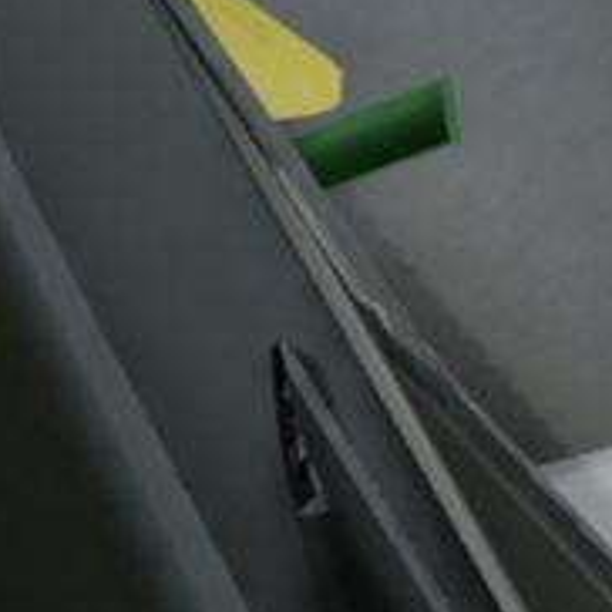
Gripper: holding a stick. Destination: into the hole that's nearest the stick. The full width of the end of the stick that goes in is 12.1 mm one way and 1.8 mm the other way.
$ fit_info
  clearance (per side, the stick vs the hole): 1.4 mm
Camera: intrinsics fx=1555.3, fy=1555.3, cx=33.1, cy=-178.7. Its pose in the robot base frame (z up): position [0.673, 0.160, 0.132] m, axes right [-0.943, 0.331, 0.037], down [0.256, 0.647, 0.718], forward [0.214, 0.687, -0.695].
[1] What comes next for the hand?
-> Swing the stick's back end 12° away from the camera, pivoting on its leading end. Turn it 12° counterclockwise, as seen from its back end. Then guide it straight in.
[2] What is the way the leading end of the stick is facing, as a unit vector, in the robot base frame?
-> [-0.29, 0.94, -0.17]
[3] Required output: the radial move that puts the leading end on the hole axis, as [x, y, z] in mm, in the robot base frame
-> [-0.1, 0.0, 0.1]
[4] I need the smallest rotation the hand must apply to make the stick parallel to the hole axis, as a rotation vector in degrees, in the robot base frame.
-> [9, 4, 7]
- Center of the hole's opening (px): x=352, y=147
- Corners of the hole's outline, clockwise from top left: x=262, y=153, x=440, y=81, x=450, y=142, x=267, y=211
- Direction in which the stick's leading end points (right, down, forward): [0.58, 0.42, 0.70]
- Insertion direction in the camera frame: [0.69, 0.49, 0.54]
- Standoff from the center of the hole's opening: 7.6 mm
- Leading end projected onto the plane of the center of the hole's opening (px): x=351, y=147
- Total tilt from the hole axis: 12°
